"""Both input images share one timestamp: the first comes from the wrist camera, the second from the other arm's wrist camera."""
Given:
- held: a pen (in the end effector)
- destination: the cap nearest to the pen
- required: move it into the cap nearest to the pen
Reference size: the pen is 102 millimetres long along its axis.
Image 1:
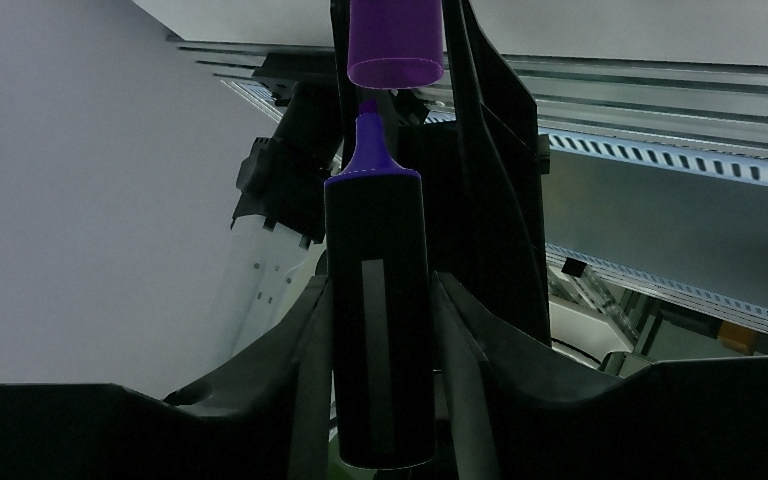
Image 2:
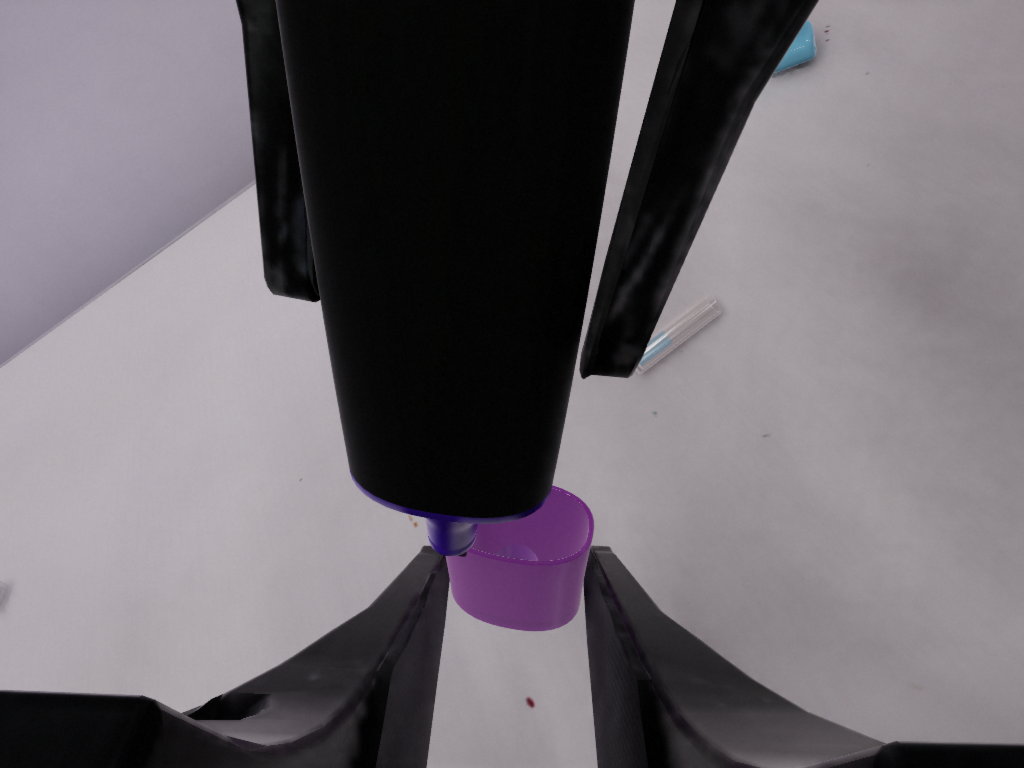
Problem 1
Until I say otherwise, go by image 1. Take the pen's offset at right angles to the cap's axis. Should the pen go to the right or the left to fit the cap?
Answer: It should go to the right.

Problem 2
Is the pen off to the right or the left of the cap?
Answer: It's off to the left.

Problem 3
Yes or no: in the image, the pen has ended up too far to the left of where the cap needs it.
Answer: Yes

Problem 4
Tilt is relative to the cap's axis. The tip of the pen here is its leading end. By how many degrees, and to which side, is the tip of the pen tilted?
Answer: 4° to the left

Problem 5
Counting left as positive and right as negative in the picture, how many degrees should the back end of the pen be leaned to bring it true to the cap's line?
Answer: 4°

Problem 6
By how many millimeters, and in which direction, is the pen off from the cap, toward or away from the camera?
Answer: 10 mm away from the camera

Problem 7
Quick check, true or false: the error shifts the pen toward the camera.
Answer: False

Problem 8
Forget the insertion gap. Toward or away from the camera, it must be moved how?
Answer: Toward the camera
